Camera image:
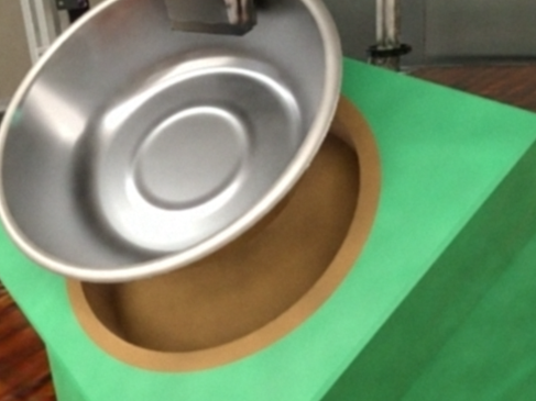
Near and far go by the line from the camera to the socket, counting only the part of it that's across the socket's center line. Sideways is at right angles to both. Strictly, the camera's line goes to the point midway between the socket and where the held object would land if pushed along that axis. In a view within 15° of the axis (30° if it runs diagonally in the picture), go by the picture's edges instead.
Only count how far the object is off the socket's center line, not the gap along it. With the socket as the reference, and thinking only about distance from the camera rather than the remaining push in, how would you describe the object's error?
Further from the camera than the target
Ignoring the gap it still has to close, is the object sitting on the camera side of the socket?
No
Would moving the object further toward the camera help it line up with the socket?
Yes
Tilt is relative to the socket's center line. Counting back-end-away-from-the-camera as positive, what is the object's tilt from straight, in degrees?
-7 degrees
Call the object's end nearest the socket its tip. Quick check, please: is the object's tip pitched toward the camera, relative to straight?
No
